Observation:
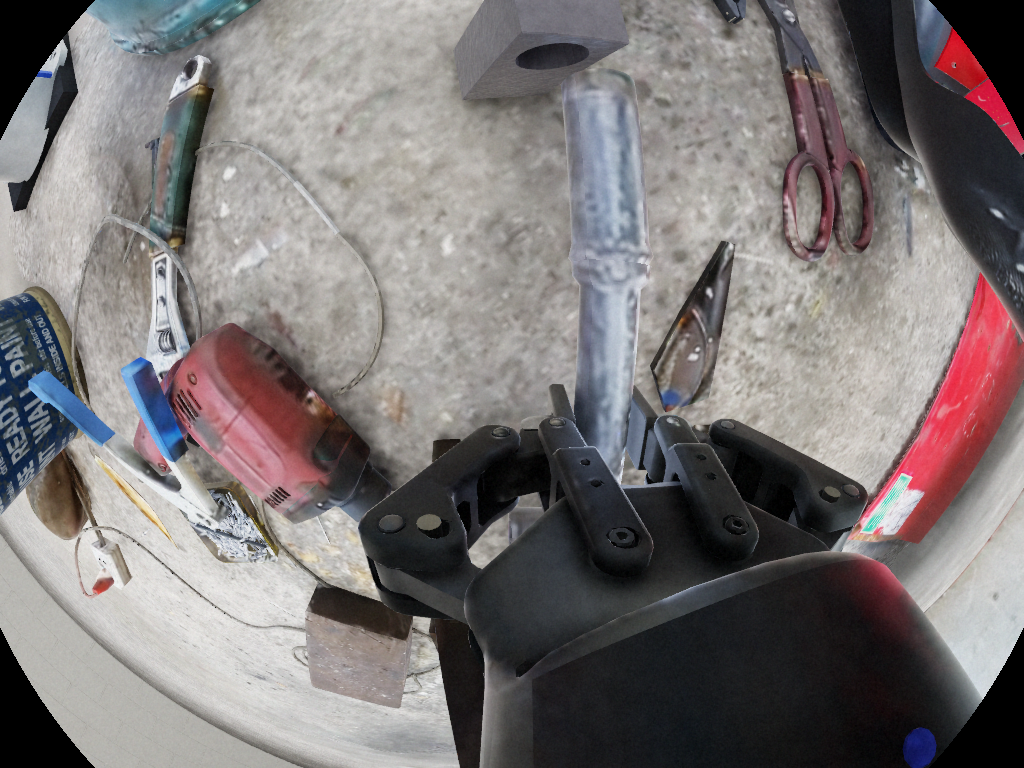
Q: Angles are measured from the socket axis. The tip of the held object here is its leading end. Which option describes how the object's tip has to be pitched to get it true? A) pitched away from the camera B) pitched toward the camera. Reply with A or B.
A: B

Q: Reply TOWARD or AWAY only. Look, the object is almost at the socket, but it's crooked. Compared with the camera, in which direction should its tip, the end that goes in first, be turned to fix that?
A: TOWARD

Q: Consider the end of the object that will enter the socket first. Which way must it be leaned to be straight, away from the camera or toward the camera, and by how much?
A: Toward the camera, 13°

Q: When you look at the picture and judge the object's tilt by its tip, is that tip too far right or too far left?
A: The tip is too far right.

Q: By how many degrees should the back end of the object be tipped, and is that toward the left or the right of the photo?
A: 4°, toward the right.

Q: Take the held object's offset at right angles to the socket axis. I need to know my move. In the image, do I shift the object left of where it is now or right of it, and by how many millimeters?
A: Left of it, 16 mm

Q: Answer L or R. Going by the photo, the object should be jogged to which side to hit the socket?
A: L

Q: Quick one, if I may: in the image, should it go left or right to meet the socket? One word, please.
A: left
